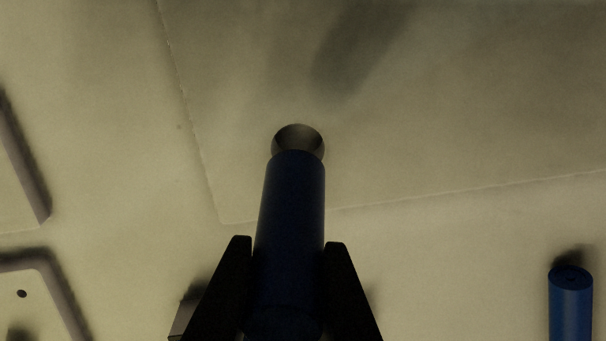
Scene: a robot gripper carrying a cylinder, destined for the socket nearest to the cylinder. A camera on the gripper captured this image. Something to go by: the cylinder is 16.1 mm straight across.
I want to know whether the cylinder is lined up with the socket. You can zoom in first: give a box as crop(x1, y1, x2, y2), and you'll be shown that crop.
crop(100, 1, 440, 341)
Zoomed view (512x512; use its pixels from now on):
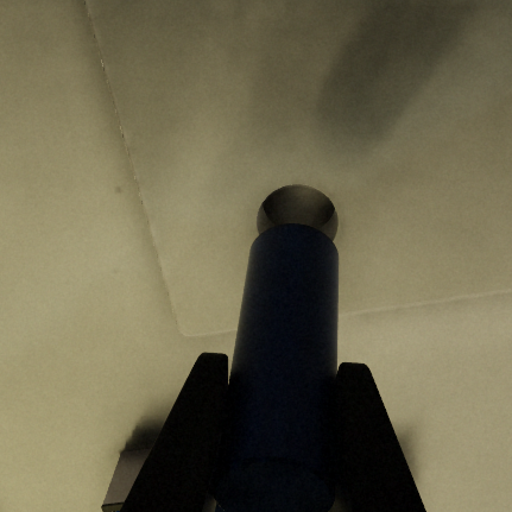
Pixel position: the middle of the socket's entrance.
(297, 223)
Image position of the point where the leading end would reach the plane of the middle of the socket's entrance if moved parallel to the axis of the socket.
(297, 209)
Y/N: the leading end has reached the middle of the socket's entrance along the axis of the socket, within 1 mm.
no
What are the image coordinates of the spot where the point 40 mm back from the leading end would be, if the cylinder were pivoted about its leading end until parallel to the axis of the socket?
(284, 386)
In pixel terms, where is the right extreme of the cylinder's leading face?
(338, 261)
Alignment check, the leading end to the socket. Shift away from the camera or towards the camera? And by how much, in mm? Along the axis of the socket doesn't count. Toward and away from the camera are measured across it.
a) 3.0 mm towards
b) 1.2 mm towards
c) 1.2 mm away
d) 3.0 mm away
d
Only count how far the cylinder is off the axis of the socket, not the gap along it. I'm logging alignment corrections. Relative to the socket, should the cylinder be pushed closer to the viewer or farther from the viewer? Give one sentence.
It should be pushed farther from the viewer.
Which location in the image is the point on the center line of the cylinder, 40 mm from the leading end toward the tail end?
(278, 439)
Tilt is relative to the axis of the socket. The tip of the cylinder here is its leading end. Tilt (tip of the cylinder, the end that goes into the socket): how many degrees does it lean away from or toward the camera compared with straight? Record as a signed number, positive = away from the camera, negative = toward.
-14°
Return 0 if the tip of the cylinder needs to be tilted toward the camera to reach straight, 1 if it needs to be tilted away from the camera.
1
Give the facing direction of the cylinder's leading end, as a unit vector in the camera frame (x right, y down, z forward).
[0.04, -0.63, 0.77]
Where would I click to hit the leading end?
(294, 257)
